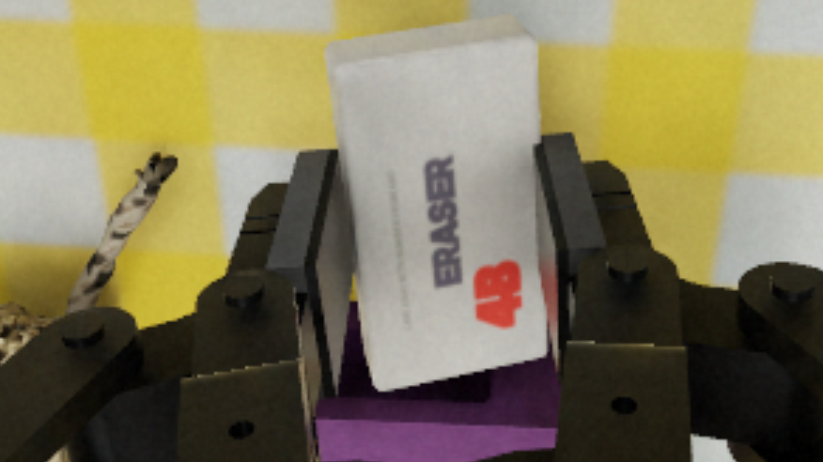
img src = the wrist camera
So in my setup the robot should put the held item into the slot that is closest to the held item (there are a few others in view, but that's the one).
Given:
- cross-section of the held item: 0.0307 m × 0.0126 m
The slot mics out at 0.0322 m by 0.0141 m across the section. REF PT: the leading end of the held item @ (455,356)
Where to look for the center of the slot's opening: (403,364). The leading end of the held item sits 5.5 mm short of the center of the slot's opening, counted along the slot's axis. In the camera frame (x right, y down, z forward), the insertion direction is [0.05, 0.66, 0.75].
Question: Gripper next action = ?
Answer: Tilt the held item's tail end 22 degrees closer to the camera, pivoting on its leading end. Roll it 19 degrees clockwise, as seen from its tail end. Move the held item 9.4 mm left and 3.0 mm farther from the camera. Then slide it straight in.
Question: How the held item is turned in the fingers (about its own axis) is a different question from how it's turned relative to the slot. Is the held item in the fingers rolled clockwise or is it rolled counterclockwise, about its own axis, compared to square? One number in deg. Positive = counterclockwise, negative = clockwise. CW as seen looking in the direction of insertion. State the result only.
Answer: +13
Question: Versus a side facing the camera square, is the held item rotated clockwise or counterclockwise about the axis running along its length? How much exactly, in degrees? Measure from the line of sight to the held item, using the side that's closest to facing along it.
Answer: 11 degrees counterclockwise
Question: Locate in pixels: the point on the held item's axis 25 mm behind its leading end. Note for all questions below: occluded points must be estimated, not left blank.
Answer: (445,233)
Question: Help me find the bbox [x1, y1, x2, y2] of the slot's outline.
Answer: [309, 327, 493, 403]
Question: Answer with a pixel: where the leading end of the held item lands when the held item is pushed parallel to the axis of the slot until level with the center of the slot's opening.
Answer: (457,371)
